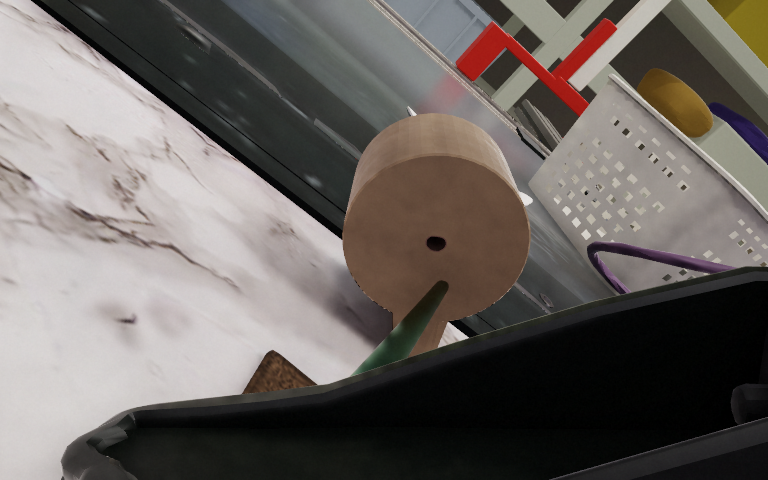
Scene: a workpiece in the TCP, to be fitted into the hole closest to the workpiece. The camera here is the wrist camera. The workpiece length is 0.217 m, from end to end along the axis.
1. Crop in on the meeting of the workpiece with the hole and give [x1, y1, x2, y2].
[380, 220, 520, 360]
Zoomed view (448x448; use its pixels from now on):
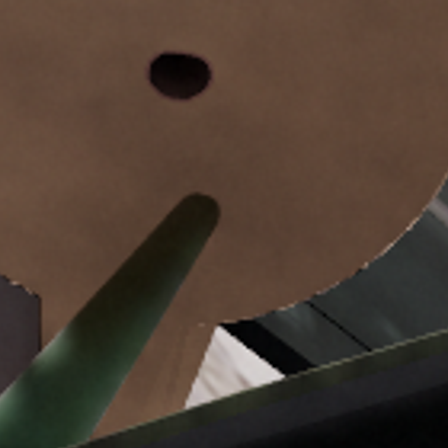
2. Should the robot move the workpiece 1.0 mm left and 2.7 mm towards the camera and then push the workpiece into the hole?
Not yet. Tilt the workpiece's back end 15° right and 11° away from the camera, pivoting on its leading end. Then make that move, and push it straight in.
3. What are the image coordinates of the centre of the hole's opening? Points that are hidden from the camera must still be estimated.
(178, 76)
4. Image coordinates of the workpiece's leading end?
(204, 204)
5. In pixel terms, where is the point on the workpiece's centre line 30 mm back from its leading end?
(86, 375)
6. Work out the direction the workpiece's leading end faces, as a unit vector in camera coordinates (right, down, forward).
[0.31, -0.27, 0.91]
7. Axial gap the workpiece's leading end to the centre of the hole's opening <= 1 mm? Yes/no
No
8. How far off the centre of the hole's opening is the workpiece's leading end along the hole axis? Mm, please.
15.3 mm
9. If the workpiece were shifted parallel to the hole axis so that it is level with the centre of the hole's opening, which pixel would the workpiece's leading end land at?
(194, 106)
